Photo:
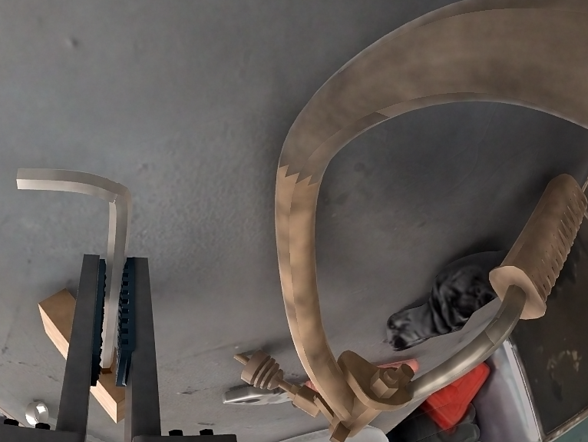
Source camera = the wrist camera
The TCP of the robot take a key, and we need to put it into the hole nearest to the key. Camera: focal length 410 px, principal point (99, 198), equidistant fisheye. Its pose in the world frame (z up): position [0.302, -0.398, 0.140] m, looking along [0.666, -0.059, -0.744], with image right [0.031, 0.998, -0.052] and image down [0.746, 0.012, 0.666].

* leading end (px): (105, 362)
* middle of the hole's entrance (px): (106, 366)
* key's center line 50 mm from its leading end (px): (110, 305)
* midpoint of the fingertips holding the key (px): (113, 279)
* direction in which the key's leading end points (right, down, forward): [-0.03, 0.78, 0.63]
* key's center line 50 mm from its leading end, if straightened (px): (103, 310)
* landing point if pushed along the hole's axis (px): (105, 367)
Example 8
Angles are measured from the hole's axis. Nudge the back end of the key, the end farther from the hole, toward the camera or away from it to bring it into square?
Toward the camera
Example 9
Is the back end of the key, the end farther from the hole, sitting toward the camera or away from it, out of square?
Away from it
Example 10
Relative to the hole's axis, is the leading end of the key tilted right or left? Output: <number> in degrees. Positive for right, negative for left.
-4
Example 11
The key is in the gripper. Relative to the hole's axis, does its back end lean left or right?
right
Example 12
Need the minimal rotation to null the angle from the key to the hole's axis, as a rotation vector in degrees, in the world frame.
[0, 3, 3]
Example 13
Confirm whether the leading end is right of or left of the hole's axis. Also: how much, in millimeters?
left, 0.5 mm
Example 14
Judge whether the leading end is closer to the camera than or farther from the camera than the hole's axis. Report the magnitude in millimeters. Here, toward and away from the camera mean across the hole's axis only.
closer, 0.3 mm
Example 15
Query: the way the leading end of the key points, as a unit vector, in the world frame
[1.00, -0.06, 0.05]
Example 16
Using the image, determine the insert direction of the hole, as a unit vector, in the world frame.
[1.00, 0.00, 0.00]
